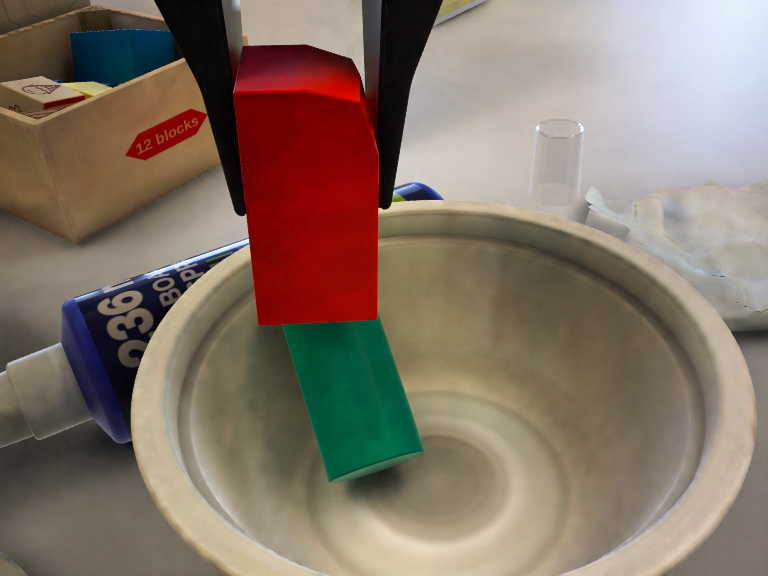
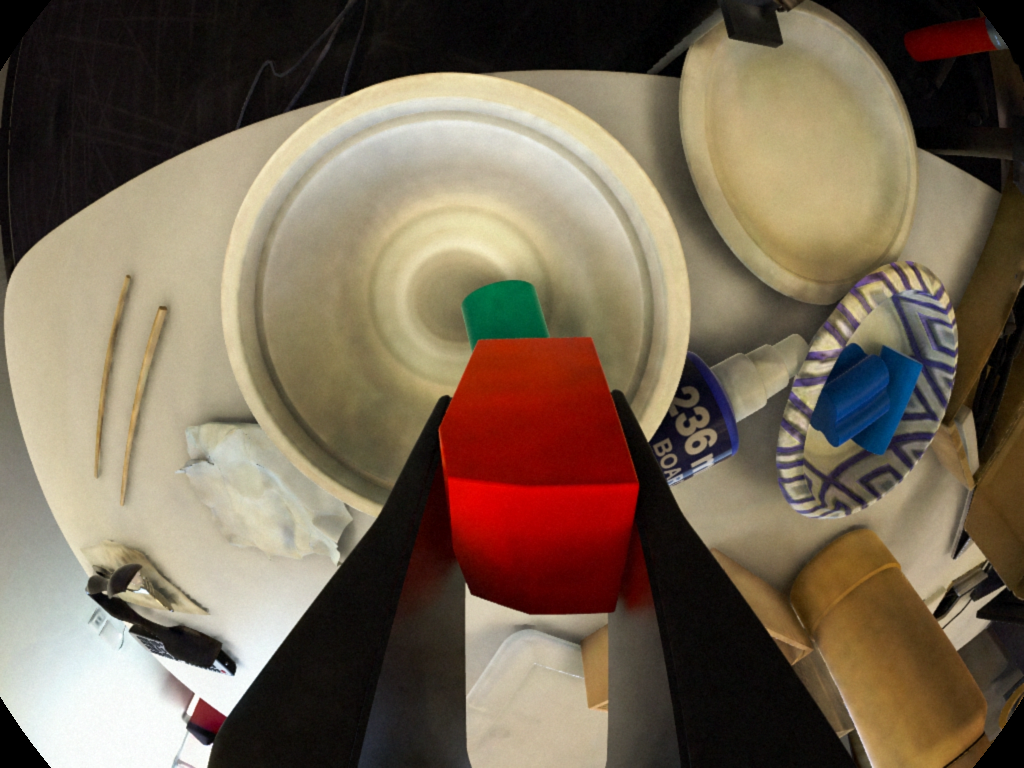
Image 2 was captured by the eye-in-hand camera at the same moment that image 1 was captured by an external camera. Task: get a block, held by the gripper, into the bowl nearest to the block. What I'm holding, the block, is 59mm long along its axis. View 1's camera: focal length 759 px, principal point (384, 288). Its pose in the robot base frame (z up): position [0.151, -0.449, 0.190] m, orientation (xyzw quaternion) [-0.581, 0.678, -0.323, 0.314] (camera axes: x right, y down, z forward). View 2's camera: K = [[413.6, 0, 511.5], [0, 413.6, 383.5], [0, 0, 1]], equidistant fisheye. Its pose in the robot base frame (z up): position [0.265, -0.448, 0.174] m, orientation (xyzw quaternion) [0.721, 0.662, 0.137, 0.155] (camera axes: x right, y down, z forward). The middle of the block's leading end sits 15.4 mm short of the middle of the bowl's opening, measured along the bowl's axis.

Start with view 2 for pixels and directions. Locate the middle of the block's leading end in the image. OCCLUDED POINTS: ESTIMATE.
(536, 389)
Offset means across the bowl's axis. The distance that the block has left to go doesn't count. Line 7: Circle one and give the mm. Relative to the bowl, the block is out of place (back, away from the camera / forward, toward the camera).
Back, away from the camera, 2.3 mm
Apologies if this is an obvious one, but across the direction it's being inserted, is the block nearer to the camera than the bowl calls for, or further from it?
further
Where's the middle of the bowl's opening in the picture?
(433, 340)
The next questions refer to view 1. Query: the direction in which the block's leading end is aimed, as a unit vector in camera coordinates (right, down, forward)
[-0.01, 0.81, 0.58]
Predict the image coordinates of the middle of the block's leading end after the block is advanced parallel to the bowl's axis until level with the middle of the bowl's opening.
(323, 334)
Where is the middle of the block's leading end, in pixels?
(317, 289)
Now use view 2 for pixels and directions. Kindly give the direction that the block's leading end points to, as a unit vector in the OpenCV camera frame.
[0.07, -0.42, 0.91]
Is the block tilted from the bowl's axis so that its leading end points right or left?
right
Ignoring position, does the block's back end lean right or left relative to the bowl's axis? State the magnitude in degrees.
left, 3°
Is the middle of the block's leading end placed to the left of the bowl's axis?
no
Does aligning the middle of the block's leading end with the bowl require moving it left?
yes
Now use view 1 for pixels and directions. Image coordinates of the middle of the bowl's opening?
(435, 349)
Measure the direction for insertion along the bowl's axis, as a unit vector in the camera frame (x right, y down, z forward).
[0.05, 0.80, 0.59]
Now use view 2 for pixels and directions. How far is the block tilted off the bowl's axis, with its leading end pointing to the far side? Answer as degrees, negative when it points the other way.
-2
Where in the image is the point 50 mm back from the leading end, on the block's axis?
(531, 522)
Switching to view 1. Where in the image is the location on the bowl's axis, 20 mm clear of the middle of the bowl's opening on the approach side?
(434, 287)
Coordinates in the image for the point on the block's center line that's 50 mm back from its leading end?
(307, 104)
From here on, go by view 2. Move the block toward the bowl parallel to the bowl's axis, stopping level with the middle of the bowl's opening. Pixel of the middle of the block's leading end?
(533, 368)
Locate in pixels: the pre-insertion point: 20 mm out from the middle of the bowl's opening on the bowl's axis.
(419, 364)
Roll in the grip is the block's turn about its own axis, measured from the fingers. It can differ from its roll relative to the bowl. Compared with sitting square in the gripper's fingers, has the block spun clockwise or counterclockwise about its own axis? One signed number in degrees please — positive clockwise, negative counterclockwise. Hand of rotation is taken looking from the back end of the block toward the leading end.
1
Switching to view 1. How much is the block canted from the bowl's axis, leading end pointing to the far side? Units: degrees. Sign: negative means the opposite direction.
-1
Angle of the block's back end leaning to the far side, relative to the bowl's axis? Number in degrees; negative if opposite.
1
